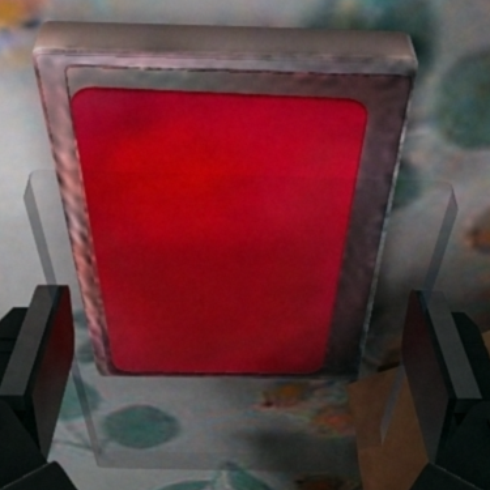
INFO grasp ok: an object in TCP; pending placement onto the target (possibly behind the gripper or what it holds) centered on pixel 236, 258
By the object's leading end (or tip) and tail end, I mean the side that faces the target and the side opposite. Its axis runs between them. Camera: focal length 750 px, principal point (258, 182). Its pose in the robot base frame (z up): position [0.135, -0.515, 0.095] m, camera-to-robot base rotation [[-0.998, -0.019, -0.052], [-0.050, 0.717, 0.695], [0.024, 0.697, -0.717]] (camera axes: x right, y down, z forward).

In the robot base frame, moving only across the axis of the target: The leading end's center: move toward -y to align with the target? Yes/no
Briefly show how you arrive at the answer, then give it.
Move to the right ≈ -1.7 mm, along [-1.00, -0.04, 0.00]
Move further from the camera ≈ -8.8 mm, along [-0.04, 1.00, 0.00]
y: -1.7 × -0.04 + -8.8 × 1.0 = -8.7 mm
Final answer: yes
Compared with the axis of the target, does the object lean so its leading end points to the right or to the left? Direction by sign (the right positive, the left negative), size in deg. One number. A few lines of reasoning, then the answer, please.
Leading end at (243, 348)
10 mm back along its center line: (243, 385)
If it were straight, that would be at (243, 384)
The difference has a component of 0.5 px to the left
At about 4.12 px/mm, that's 0.5 / 4.12 = 0.1 mm
Its tail end leans asin(0.1 / 10) = 1° that way, so its leading end points to the right
Final answer: 1
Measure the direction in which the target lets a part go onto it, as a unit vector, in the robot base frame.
[0.00, 0.00, -1.00]
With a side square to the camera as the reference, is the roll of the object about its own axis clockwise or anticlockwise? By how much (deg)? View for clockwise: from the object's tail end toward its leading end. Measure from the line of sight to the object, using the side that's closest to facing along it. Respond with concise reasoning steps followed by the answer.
Across its leading end, its midline runs from (73, 346) to (409, 351)
Square to the camera, that would run from (74, 349) to (410, 348)
So it's rolled about 2° clockwise
Final answer: 2° clockwise
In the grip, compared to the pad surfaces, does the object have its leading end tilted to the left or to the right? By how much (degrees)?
0°
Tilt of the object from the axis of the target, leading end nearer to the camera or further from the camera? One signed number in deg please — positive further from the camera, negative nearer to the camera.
-3
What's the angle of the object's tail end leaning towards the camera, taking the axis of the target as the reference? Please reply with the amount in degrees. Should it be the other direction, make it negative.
-3
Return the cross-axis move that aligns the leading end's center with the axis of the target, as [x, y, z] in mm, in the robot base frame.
[2.0, -8.7, 0.0]
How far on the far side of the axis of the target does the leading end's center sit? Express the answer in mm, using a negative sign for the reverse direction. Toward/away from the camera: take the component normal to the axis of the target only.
8.8
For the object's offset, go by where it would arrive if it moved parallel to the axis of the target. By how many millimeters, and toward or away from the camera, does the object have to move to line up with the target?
8.8 mm toward the camera.
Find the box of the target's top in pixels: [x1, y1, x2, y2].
[54, 67, 429, 380]
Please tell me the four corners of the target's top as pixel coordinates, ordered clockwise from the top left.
(54, 67), (429, 77), (351, 380), (107, 379)
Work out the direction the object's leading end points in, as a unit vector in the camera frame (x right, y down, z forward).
[-0.01, -0.73, 0.68]
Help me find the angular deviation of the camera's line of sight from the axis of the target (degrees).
50
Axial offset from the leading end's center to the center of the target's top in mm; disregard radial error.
22.4 mm
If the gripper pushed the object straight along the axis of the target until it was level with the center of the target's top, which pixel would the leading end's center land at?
(242, 279)
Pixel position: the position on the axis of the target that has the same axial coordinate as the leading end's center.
(236, 328)
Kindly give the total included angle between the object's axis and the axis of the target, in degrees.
3
